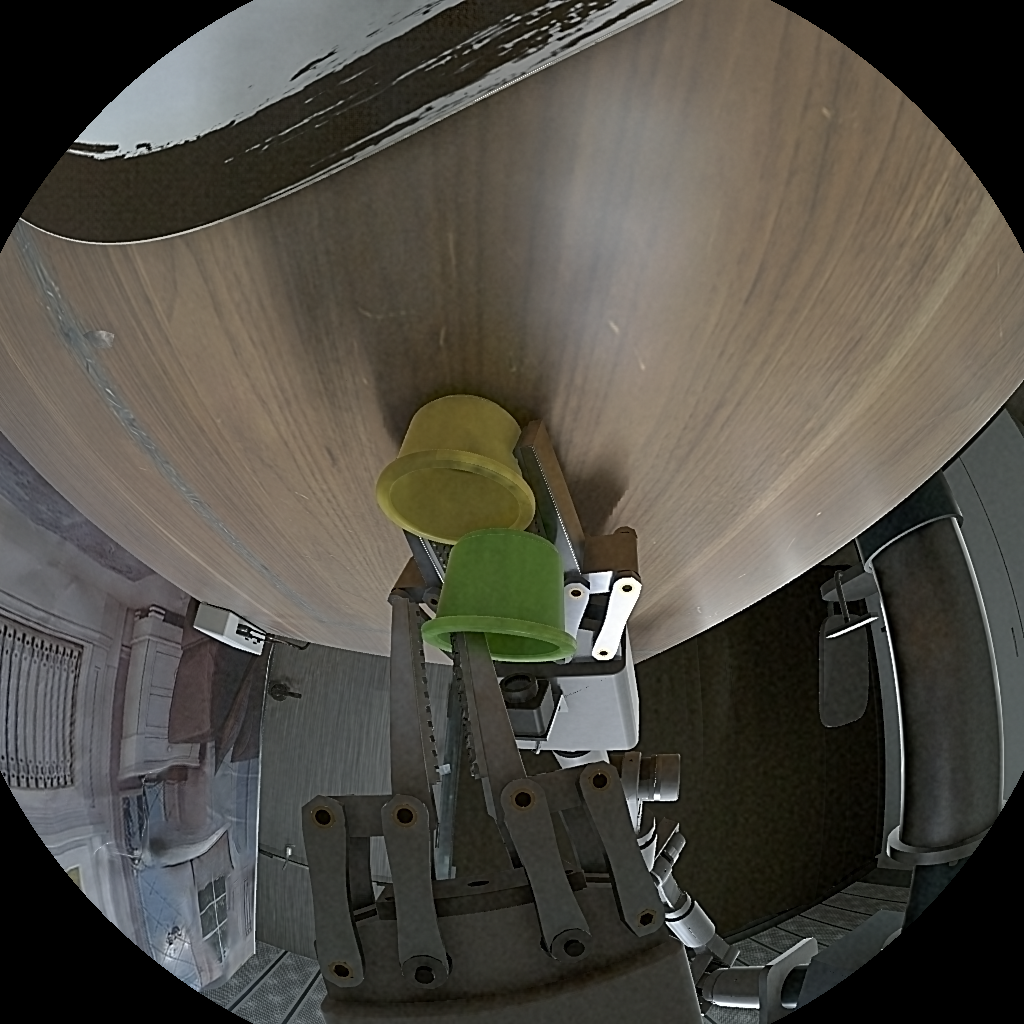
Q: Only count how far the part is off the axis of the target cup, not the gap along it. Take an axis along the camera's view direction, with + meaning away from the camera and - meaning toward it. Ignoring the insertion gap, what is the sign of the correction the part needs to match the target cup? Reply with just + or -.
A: -
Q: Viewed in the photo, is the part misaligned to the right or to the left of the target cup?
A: Right
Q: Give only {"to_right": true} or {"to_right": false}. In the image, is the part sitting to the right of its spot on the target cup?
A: {"to_right": true}
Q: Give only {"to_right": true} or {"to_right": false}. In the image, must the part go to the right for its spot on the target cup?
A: {"to_right": false}
